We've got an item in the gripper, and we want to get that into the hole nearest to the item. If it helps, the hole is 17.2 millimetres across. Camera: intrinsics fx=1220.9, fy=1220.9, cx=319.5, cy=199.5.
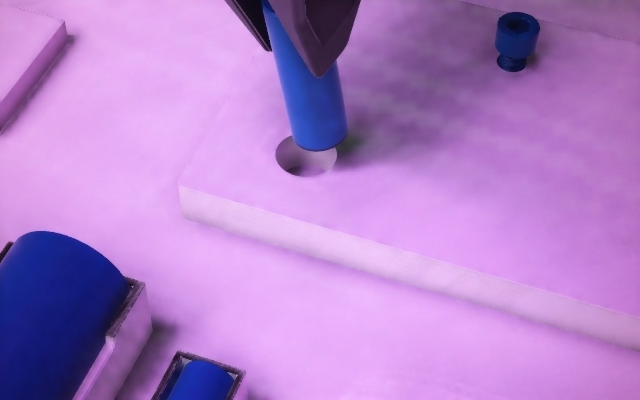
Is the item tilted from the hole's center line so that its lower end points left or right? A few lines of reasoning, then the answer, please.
Lower end at (320, 131)
20 mm back along its center line: (309, 80)
If it were straight, that would be at (321, 78)
The difference has a component of 11.5 px left
At about 3.76 px/mm, that's 11.5 / 3.76 = 3.1 mm
Its tail end leans asin(3.1 / 20) = 9° that way, so its lower end points right
Final answer: right
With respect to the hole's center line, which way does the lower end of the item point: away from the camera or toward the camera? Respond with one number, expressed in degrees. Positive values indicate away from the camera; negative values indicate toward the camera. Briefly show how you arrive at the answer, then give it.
Lower end at (320, 131)
20 mm back along its center line: (309, 80)
If it were straight, that would be at (321, 78)
The difference has a component of 1.2 px toward the camera
At about 2.56 px/mm, that's 1.2 / 2.56 = 0.5 mm
Its tail end leans asin(0.5 / 20) = 1° that way, so its lower end points away from the camera
Final answer: 1
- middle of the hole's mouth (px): (306, 154)
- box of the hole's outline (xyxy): [275, 132, 336, 176]
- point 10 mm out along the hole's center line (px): (306, 129)
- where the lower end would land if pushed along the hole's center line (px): (320, 154)
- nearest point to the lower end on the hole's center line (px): (306, 131)
